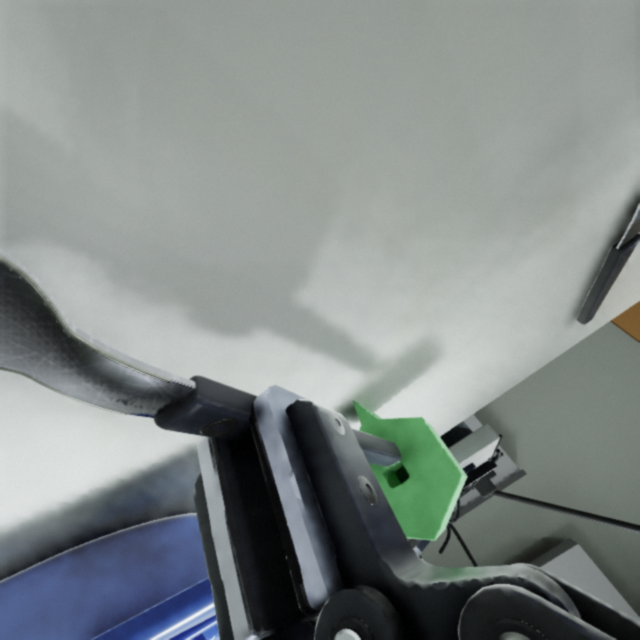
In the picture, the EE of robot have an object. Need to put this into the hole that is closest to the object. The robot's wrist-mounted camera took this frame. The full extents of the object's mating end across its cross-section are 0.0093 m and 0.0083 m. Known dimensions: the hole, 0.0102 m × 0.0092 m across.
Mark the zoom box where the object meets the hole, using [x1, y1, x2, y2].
[320, 420, 430, 530]
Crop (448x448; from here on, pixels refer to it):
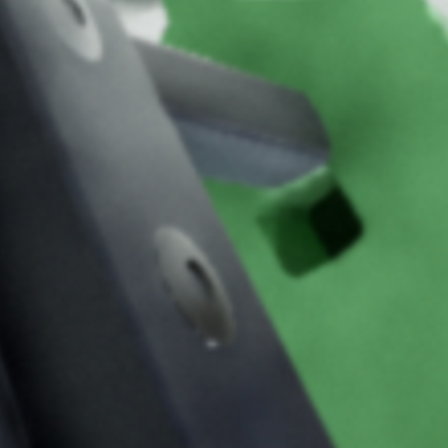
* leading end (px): (292, 142)
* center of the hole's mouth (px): (307, 219)
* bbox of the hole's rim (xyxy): [255, 164, 363, 277]
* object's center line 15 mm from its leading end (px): (237, 127)
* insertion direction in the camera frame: [0.41, 0.39, 0.82]
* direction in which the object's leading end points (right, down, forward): [0.52, 0.40, 0.75]
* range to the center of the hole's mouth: 16.9 cm
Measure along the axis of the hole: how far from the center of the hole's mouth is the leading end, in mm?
Unclear from nearly end-on: roughly 0 to 13 mm. A side view would help.
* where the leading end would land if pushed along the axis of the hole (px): (307, 146)
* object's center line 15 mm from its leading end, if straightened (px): (255, 132)
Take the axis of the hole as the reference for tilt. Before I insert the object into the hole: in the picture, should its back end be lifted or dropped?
Dropped
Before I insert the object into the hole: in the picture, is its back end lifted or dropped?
Lifted
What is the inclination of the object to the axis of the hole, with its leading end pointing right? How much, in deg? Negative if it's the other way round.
7
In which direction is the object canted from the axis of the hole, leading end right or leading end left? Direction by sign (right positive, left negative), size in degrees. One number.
7
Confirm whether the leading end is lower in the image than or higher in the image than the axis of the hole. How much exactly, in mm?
7.5 mm higher
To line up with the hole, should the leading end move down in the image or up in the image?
down
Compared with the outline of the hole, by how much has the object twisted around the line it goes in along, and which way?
Clockwise, 6°.
